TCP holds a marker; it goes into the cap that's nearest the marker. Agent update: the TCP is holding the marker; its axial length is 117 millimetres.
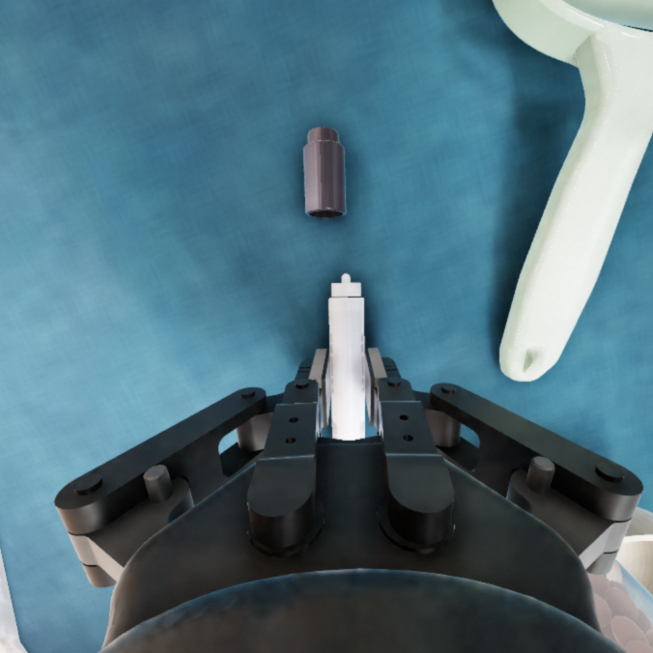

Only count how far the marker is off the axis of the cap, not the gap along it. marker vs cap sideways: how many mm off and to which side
8.3 mm, right
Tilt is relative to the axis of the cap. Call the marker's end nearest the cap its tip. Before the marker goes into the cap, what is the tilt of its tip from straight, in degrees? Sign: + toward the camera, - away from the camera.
-2°
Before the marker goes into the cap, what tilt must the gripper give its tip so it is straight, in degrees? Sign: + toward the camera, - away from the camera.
+2°
